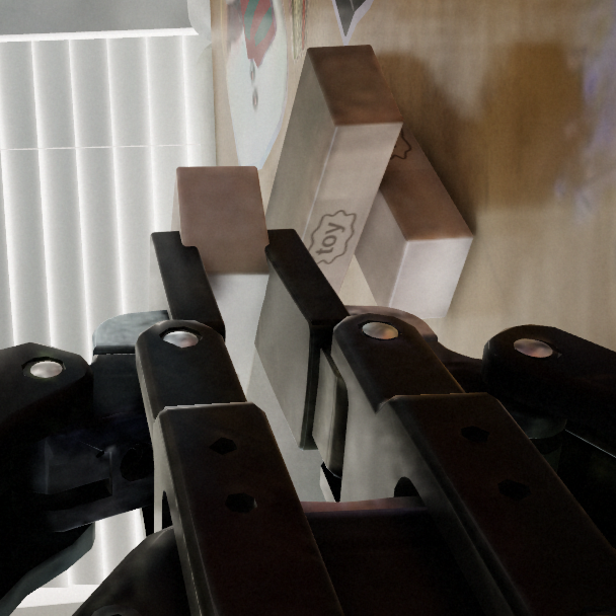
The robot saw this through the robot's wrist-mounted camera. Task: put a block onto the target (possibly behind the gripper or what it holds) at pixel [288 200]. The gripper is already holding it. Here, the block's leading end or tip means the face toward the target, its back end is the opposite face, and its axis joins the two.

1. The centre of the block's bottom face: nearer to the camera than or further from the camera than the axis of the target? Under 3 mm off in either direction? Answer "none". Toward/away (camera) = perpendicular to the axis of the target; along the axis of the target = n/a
nearer
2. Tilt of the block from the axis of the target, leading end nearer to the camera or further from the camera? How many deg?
4.6° nearer
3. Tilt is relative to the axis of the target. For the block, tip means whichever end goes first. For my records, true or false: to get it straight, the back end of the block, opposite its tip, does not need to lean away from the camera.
True
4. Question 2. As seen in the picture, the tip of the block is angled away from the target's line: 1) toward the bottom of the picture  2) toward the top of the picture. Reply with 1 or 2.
1
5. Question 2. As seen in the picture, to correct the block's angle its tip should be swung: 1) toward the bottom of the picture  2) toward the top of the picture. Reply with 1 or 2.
2
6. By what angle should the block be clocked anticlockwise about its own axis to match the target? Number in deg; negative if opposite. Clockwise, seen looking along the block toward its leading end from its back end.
-0.8
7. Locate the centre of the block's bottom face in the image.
[241, 337]
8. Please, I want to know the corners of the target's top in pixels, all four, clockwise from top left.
[307, 43], [335, 125], [272, 330], [253, 254]
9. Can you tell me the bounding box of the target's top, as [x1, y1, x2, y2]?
[253, 43, 335, 330]
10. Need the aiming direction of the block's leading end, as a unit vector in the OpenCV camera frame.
[1.00, -0.01, 0.01]
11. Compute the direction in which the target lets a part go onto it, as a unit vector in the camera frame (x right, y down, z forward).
[0.99, -0.06, 0.09]
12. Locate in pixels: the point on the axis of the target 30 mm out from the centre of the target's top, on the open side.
[164, 207]
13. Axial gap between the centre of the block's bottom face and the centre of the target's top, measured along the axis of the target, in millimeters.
22 mm
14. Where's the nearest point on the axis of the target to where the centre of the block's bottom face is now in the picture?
[199, 205]
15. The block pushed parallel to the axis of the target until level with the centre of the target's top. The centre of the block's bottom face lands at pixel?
[346, 330]
